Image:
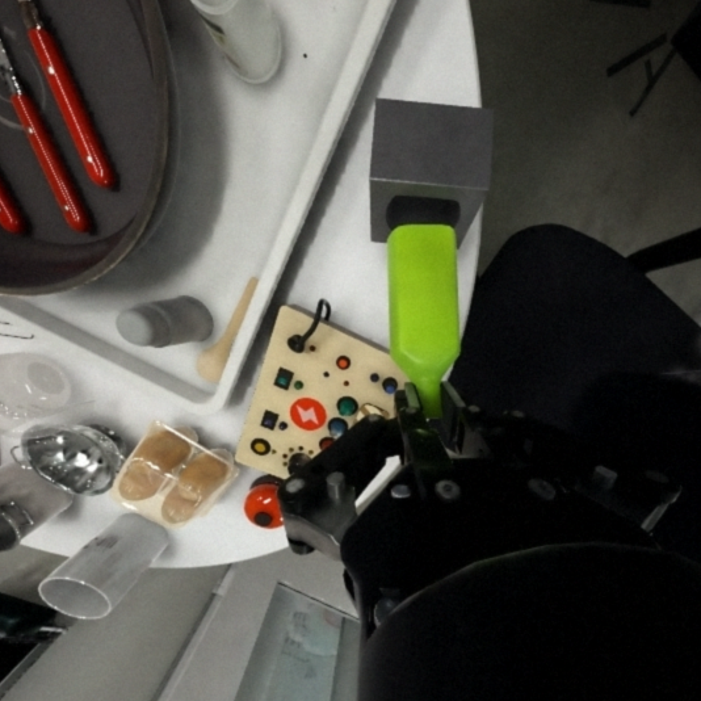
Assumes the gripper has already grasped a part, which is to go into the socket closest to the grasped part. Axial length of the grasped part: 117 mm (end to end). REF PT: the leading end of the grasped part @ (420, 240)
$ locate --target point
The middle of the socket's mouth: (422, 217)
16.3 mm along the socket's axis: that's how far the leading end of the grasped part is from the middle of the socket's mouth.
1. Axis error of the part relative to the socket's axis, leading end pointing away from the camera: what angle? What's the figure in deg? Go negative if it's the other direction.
1
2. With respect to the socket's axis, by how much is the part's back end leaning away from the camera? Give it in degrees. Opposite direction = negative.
-1
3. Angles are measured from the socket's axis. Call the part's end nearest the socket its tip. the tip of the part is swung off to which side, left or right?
left
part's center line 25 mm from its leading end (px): (421, 277)
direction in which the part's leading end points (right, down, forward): [-0.02, -1.00, 0.08]
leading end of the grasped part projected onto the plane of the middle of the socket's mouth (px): (422, 217)
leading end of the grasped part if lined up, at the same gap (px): (420, 241)
